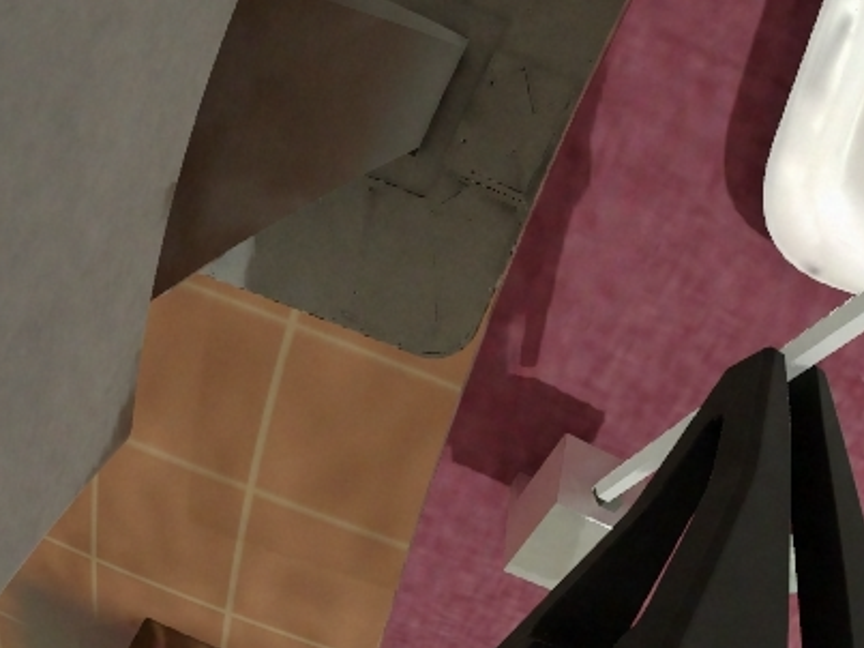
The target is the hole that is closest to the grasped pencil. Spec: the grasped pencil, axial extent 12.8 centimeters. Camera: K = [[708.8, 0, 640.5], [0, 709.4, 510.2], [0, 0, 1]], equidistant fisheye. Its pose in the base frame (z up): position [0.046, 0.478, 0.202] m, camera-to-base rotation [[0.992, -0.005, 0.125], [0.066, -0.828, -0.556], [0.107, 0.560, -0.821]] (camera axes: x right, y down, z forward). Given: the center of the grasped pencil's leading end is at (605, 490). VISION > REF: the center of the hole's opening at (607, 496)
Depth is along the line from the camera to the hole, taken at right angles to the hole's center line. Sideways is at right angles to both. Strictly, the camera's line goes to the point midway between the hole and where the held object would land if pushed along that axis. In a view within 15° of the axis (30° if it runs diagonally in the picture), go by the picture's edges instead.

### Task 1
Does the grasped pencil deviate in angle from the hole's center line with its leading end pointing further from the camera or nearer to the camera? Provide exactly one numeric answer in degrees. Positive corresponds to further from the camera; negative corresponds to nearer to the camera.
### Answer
+17.0
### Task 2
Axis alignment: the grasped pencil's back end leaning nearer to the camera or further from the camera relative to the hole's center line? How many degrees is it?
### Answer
17.0 degrees nearer
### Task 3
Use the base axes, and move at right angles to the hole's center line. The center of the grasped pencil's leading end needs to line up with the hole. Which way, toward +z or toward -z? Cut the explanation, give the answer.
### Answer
-z
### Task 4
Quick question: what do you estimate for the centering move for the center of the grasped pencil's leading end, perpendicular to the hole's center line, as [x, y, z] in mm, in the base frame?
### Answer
[4.9, -0.8, -6.5]
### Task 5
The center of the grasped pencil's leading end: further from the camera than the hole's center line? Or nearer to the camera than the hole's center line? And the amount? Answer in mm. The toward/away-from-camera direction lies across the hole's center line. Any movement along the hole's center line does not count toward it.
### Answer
8.1 mm nearer
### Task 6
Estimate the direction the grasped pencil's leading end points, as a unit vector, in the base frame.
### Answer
[-0.41, -0.74, -0.54]
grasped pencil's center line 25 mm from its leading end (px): (657, 453)
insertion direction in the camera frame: [-0.54, 0.58, 0.61]
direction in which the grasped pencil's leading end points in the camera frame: [-0.51, 0.31, 0.80]
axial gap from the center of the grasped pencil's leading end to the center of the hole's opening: 7.7 mm
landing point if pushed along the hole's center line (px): (590, 507)
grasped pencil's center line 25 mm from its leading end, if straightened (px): (660, 426)
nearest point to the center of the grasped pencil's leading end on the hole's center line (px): (622, 479)
